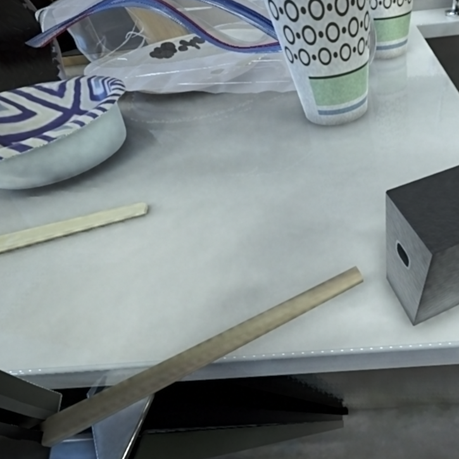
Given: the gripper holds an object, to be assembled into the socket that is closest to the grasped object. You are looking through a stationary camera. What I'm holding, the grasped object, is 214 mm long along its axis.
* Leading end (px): (359, 273)
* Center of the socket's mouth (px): (402, 254)
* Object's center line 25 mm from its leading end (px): (285, 310)
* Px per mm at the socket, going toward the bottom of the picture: 2.9
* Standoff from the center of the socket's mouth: 16.5 mm
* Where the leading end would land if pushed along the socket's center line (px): (404, 255)
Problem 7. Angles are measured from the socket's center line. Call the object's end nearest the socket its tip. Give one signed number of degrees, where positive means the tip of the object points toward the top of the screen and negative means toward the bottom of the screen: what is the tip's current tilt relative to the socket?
4
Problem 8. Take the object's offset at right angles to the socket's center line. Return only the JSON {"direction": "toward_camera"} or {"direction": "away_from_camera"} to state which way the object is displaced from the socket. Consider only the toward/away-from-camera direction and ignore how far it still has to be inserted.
{"direction": "toward_camera"}
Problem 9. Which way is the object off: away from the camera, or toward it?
toward
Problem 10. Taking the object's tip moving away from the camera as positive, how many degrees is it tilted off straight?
3°
